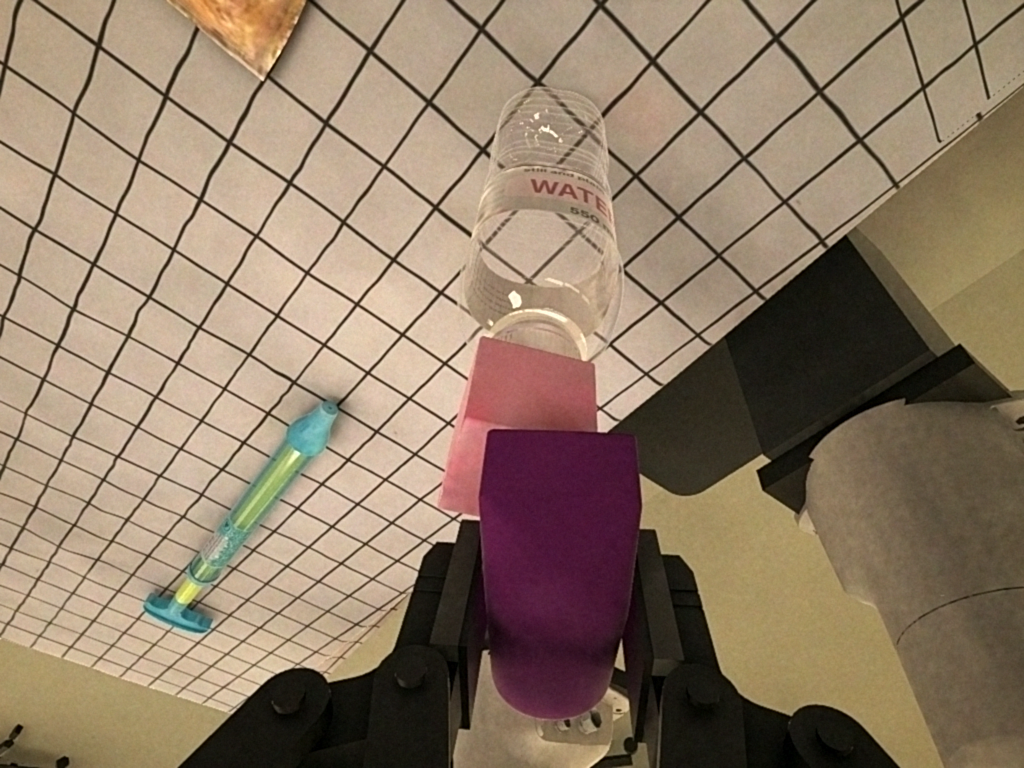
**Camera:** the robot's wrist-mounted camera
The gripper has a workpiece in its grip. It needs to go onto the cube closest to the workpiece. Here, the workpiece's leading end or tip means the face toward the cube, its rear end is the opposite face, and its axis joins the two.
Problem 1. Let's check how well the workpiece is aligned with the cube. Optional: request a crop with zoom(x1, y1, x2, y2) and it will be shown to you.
zoom(360, 300, 750, 690)
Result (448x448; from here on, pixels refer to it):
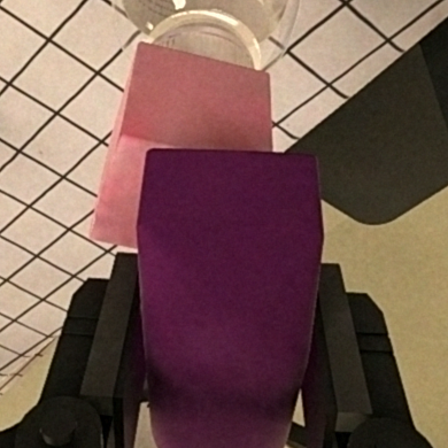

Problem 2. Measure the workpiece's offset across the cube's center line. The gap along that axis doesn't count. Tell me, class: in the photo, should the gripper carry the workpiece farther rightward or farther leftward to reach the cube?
It should carry it farther leftward.

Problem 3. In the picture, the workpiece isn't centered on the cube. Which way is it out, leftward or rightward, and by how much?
Rightward, 11 mm

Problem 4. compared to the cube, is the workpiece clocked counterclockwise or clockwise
counterclockwise

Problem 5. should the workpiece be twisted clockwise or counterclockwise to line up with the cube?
clockwise

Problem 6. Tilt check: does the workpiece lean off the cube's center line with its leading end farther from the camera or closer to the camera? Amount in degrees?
4° closer

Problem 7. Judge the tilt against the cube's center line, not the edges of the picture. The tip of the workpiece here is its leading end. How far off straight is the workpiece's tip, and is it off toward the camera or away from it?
4°, toward the camera

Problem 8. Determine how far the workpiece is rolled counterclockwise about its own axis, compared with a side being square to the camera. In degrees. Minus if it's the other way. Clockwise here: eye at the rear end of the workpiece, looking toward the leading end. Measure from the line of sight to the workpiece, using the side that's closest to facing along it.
-1

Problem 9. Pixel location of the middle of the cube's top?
(176, 209)

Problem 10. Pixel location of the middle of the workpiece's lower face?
(225, 247)

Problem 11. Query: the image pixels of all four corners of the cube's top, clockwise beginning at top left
(117, 135), (276, 172), (225, 271), (86, 241)

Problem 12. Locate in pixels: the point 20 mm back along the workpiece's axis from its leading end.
(222, 336)

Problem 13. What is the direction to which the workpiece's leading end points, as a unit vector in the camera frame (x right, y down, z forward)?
[0.08, -0.70, 0.71]

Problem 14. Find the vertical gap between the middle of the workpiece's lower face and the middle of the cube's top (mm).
10

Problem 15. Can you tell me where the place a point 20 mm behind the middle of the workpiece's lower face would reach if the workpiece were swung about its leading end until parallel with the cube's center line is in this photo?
(223, 332)

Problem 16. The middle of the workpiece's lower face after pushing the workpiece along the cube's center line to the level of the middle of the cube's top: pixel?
(225, 212)

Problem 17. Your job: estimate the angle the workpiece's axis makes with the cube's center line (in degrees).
4
